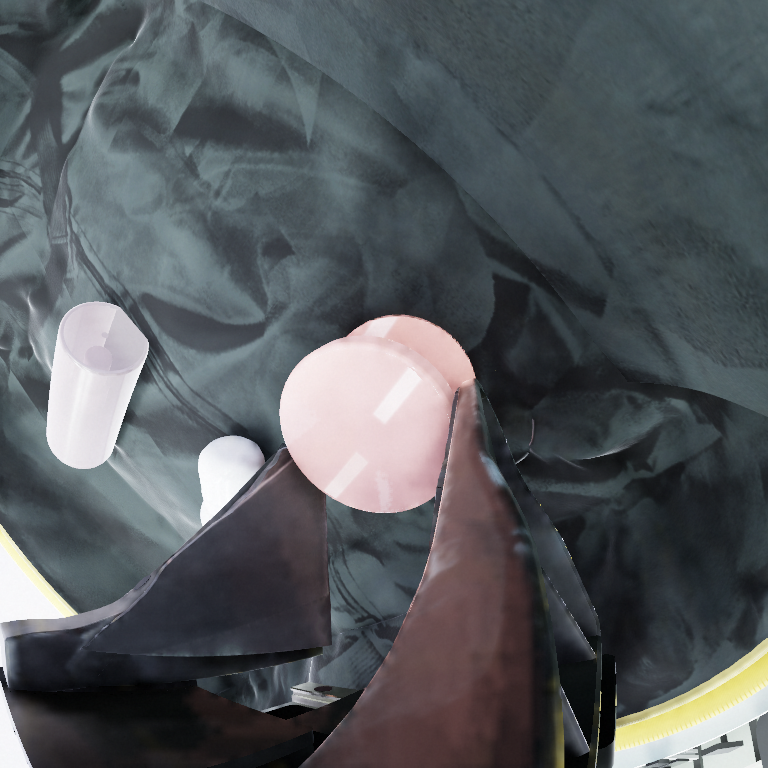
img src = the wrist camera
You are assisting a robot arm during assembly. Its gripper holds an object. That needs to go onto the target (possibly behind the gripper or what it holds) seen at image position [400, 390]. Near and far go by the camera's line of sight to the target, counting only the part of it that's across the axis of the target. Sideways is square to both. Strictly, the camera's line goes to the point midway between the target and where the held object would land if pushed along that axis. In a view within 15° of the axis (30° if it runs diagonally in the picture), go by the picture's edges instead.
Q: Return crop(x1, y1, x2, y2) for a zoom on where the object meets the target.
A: crop(250, 190, 560, 500)
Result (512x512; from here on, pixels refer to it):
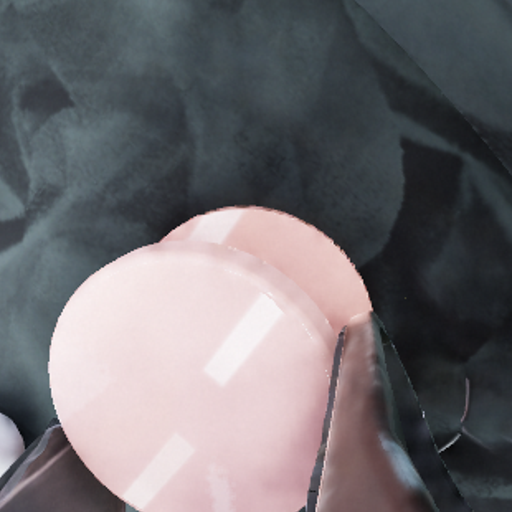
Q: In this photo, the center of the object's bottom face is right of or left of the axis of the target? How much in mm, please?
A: Left, 3.3 mm
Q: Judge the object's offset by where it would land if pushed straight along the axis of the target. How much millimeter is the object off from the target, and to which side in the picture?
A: 3.3 mm to the left
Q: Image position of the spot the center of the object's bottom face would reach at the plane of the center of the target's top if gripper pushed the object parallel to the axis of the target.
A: (235, 325)
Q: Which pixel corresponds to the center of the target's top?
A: (248, 330)
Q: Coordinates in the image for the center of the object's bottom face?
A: (199, 389)
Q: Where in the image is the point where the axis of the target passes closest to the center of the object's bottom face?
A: (215, 396)
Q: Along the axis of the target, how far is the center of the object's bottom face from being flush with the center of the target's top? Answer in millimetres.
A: 29.6 mm
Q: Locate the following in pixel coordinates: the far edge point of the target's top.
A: (199, 420)
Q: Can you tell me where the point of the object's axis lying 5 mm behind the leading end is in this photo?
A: (189, 401)
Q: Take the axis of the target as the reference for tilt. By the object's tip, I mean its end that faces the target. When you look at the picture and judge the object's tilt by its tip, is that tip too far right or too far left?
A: The tip is too far right.
